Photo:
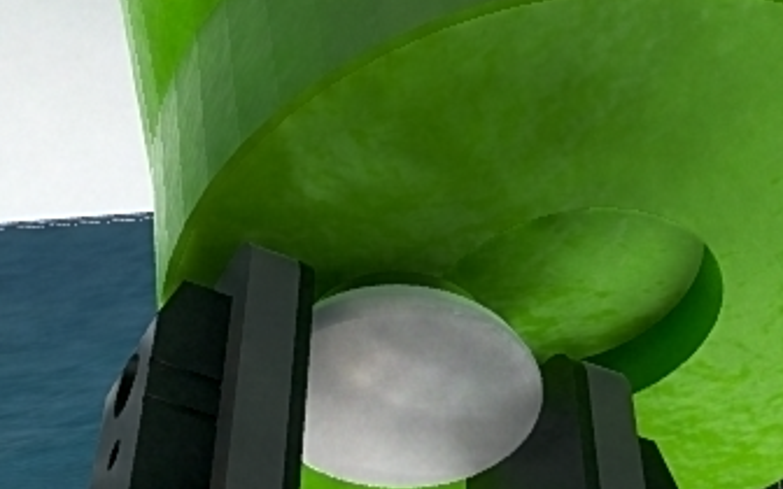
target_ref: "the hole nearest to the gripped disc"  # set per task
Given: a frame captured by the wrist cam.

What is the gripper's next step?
Tilt the gripped disc's back end 8° to the right, pivoting on its leading end. Move the gripped disc 18 mm to the right and 5 mm further from the camera. Then guide it straight in.

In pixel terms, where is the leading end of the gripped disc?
[397, 335]

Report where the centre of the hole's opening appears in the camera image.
[571, 317]

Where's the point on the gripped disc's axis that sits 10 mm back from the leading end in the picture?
[397, 411]

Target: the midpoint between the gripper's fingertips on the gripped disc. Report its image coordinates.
[395, 409]

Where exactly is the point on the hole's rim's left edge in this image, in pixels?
[423, 350]

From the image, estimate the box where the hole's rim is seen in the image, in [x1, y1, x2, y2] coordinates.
[421, 207, 723, 414]

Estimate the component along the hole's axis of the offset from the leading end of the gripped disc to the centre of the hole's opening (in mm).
2 mm

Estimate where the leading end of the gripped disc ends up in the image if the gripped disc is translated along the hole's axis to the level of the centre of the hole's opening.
[394, 322]
